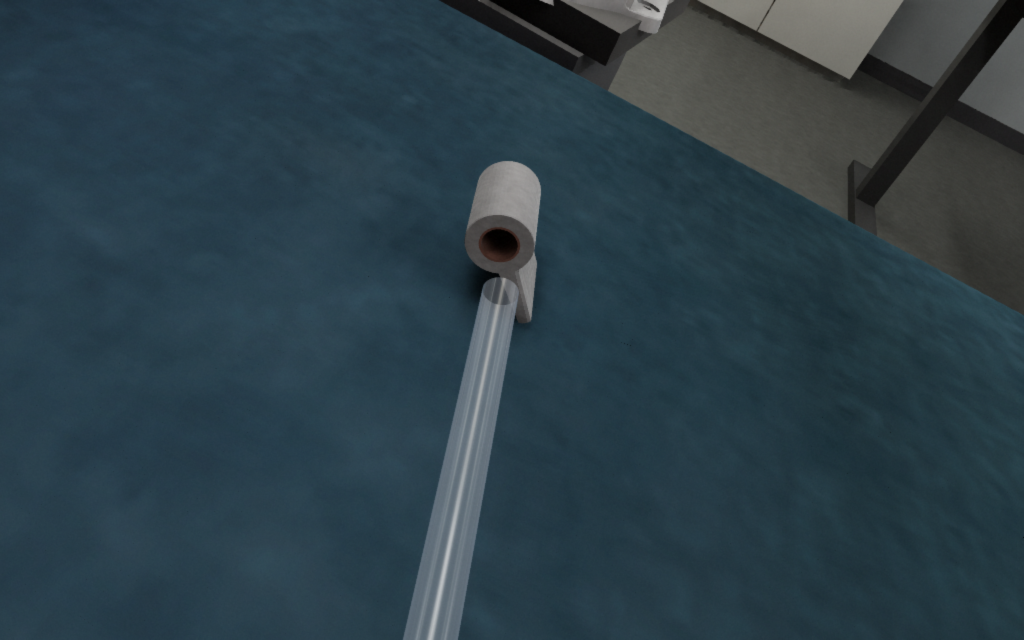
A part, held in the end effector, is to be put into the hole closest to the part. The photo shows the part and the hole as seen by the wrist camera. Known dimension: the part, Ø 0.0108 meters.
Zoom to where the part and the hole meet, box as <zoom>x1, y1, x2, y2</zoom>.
<zoom>390, 190, 590, 390</zoom>
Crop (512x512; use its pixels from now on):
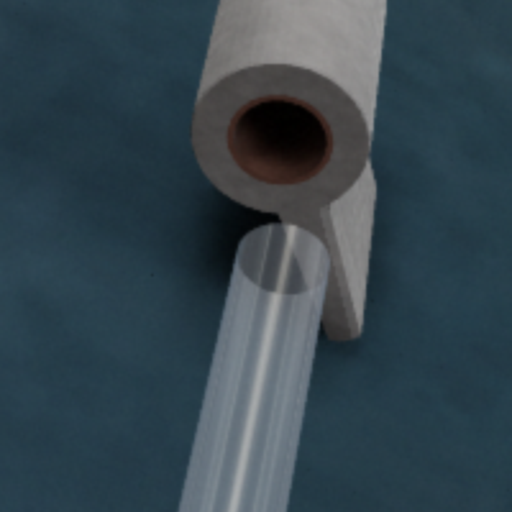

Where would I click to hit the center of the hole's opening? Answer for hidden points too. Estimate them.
[280, 140]

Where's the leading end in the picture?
[283, 259]

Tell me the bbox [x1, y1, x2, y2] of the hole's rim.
[233, 100, 326, 179]

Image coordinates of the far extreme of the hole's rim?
[273, 179]

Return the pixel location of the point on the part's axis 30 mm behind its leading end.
[245, 445]

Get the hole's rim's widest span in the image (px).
94 px

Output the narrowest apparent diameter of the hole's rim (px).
78 px

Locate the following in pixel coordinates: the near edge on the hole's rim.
[286, 101]

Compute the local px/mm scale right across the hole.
8.2

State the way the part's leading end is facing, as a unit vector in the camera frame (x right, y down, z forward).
[0.12, -0.68, 0.72]

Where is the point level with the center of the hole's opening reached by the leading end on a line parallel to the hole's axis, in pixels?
[298, 163]

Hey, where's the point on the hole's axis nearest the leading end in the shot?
[263, 235]

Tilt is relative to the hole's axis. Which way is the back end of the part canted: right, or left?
It's canted left.

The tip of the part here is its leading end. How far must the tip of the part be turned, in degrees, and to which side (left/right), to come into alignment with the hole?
1.5 degrees, left

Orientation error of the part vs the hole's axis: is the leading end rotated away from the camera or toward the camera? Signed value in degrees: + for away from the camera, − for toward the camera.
-5.3

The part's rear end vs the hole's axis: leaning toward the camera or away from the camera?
Away

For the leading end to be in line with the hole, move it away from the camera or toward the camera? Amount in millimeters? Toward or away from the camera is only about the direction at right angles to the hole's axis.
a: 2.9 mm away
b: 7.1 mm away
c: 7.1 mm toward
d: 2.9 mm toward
d

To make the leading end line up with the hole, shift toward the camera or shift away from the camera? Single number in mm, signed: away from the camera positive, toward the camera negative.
-2.9
